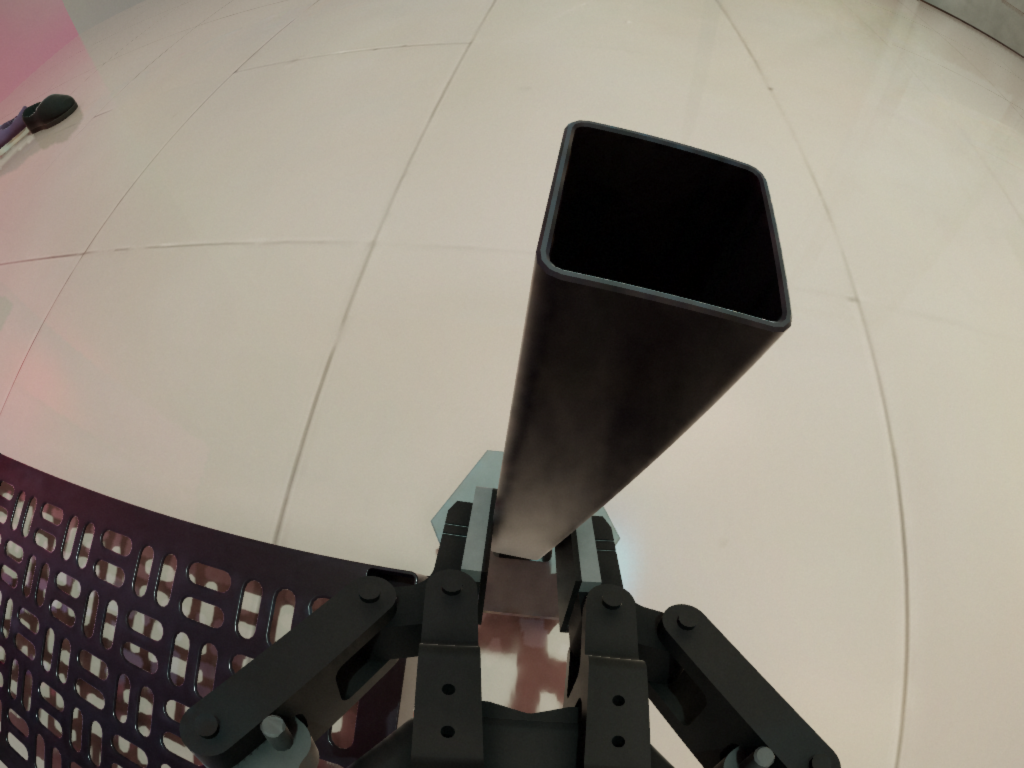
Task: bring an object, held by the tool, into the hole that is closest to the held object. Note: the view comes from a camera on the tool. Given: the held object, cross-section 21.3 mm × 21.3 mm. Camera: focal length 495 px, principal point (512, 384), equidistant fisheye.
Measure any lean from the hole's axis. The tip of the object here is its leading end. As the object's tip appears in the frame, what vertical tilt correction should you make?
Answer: Tip tilted down
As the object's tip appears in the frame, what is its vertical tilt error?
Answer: Tip tilted up
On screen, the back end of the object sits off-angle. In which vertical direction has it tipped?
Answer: Down
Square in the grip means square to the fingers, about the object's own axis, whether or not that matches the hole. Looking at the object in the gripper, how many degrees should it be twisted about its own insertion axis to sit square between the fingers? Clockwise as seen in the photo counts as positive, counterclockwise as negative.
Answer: -6°
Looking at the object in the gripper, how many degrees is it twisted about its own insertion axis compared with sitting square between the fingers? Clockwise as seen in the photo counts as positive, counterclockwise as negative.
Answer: 6°
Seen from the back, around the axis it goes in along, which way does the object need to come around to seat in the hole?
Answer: Counterclockwise
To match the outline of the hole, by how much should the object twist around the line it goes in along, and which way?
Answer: Anticlockwise, 5°.
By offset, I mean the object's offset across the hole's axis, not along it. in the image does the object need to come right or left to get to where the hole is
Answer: right
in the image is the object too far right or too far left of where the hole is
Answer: too far left
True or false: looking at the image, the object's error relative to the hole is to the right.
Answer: False
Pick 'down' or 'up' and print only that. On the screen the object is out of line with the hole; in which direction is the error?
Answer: down
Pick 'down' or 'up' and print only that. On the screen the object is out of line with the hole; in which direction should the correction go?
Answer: up
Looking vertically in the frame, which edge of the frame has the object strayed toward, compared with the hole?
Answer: The bottom edge
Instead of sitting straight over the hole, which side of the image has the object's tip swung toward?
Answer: Left
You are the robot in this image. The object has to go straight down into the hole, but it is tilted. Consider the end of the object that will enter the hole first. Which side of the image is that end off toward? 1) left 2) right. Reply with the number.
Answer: 1
